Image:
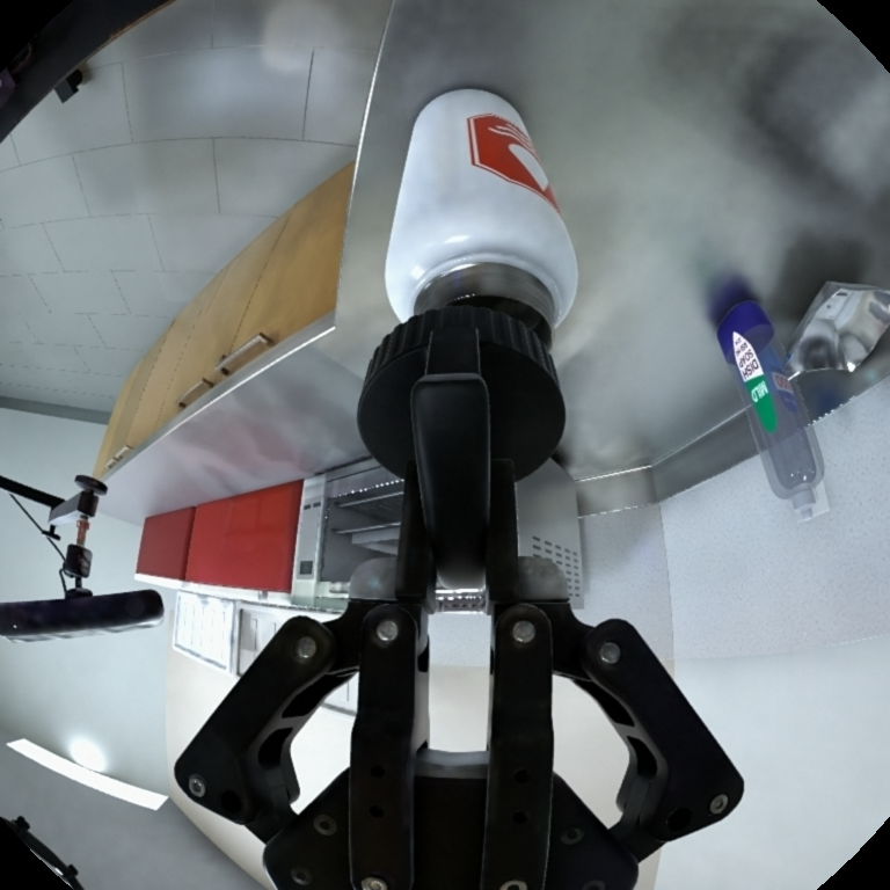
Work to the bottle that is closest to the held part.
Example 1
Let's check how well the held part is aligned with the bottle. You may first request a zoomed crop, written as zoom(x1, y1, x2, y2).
zoom(110, 150, 630, 670)
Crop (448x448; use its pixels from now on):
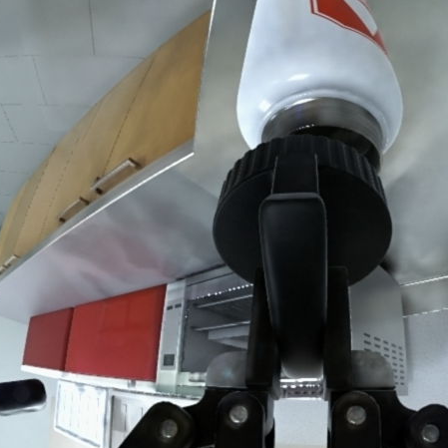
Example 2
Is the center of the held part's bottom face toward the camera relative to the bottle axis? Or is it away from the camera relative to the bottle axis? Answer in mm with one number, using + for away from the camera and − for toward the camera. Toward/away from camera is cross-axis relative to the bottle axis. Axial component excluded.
-6.2
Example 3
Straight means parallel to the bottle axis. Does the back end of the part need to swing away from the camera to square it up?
Yes
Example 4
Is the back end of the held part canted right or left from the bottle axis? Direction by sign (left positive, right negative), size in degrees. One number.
0
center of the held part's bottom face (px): [302, 207]
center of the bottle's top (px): [323, 167]
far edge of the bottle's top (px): [323, 201]
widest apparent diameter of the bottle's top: 120 px
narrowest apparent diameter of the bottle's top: 76 px
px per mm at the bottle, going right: 2.1
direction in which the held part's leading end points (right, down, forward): [0.03, -0.72, 0.69]
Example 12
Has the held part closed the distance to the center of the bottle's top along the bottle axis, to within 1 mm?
no
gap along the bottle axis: 26.6 mm
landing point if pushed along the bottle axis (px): [302, 159]
